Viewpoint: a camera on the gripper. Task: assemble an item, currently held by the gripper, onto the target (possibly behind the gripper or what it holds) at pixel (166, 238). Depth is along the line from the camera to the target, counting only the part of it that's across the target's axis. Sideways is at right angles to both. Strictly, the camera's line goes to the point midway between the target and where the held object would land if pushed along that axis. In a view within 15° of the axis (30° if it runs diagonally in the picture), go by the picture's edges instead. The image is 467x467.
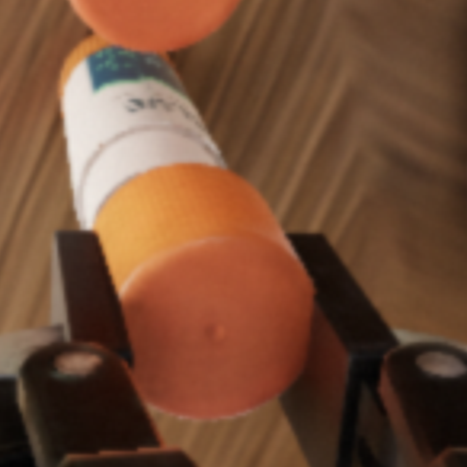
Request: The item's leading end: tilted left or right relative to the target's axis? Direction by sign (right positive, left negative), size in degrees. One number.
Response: -1
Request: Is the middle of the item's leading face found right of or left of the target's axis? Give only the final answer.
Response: right
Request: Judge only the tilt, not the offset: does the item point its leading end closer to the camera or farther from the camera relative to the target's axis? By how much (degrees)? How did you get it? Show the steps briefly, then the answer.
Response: If it were straight, the item would be seen about 23° from end-on
It's seen about 27° from end-on
Its tail end leans 27 - 23 = 4° farther from the camera, so its leading end points closer to the camera
Answer: closer, 4°
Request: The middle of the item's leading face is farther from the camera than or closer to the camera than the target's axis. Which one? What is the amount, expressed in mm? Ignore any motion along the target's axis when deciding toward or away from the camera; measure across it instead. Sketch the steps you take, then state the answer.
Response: Leading end at (182, 251), target at (166, 238)
Gap along the axis ≈ 12.6 mm
Pushed straight on, it lands at (171, 221)
Its miss has a component of 14.5 px closer to the camera
Scale that way ≈ 5.96 px/mm
Offset = 14.5 / 5.96 = 2.4 mm
Answer: closer, 2.4 mm
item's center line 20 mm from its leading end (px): (208, 316)
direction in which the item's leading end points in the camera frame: [-0.03, -0.37, 0.93]
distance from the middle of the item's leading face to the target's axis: 2.9 mm
